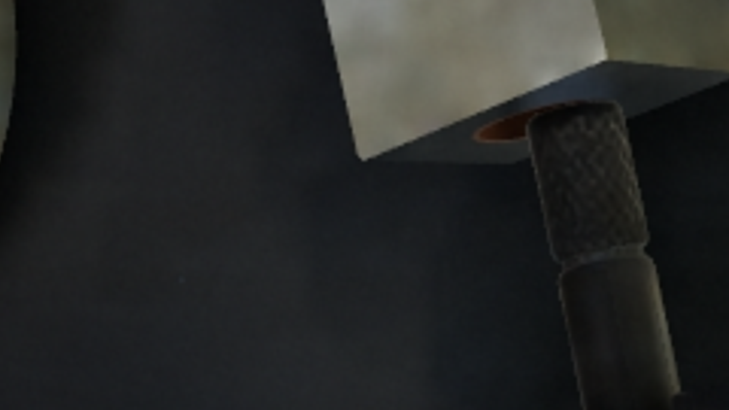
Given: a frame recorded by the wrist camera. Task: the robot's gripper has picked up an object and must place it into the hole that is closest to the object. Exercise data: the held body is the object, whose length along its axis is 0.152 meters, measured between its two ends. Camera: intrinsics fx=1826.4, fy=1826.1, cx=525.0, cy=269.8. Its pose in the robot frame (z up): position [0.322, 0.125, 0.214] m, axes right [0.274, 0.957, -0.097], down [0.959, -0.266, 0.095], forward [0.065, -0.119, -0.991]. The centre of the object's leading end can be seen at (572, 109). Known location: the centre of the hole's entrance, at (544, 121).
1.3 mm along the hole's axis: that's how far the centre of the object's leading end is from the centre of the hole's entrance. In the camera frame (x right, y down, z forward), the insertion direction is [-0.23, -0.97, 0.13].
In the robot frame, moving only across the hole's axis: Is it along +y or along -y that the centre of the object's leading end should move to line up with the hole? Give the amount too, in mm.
-y, 4 mm
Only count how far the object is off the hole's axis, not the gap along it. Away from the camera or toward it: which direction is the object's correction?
Away from the camera.
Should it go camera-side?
No.
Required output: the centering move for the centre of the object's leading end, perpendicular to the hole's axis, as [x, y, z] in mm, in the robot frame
[1.5, -3.5, -7.9]
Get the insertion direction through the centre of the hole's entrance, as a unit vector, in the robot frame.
[-0.98, 0.03, -0.20]
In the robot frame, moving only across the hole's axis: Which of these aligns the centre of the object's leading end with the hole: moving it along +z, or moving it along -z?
-z
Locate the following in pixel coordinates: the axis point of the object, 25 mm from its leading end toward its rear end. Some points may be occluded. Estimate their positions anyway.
(626, 371)
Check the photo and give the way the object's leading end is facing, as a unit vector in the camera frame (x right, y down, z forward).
[-0.20, -0.98, 0.07]
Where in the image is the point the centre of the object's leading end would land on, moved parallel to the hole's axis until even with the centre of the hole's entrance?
(569, 96)
